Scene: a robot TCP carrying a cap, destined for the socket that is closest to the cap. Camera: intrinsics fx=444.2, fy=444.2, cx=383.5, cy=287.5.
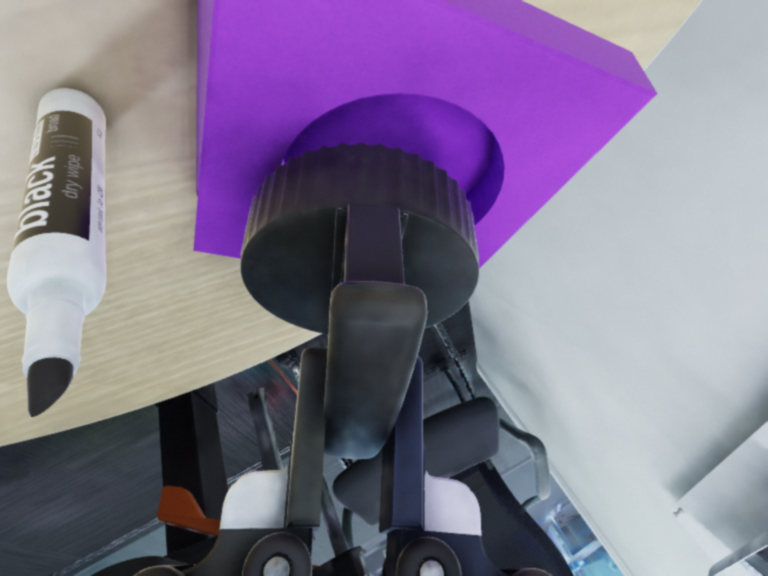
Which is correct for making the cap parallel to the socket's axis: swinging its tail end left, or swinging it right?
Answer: Right

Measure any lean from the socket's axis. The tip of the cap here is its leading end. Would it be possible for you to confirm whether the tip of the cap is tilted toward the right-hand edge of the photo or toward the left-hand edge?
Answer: It is tilted toward the right-hand edge.

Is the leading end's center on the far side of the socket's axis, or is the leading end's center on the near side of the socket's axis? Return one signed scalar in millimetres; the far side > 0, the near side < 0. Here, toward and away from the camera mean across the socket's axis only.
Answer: 4

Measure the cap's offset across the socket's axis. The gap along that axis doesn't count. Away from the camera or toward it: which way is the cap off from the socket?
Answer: away

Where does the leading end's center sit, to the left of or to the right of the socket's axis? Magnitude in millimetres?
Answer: Left, 10 mm

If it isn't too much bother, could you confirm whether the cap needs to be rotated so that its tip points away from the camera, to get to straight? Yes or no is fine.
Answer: No

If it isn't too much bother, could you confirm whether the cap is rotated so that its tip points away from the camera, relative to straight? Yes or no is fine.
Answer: Yes

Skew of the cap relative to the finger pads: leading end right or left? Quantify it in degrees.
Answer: Left, 1 degree

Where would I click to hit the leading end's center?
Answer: (362, 231)

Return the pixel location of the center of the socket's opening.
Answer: (392, 192)

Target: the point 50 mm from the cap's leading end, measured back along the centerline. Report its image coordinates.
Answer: (357, 381)

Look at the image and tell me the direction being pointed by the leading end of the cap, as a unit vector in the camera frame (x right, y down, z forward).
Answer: [0.00, -0.84, 0.55]

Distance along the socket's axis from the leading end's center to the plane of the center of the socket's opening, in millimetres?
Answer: 12 mm

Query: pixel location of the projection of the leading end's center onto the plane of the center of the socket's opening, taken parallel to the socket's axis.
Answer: (361, 203)
